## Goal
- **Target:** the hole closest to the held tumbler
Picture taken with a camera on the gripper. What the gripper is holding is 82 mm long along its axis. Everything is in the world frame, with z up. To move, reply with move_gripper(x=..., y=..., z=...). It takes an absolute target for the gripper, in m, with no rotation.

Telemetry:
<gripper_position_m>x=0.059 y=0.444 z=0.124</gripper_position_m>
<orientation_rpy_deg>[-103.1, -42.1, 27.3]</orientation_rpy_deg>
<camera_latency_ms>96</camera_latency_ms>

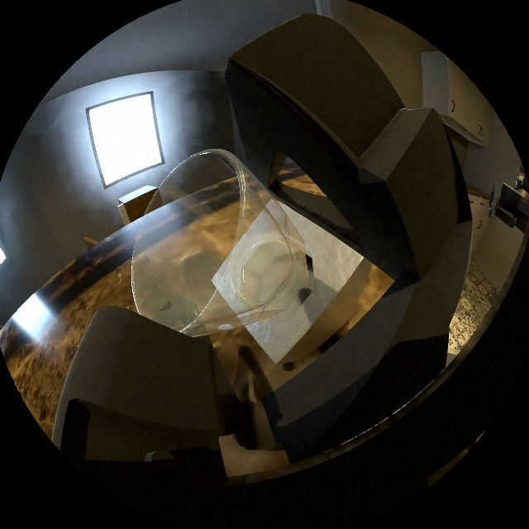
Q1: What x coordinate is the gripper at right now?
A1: 0.059
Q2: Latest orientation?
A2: [-103.1, -42.1, 27.3]
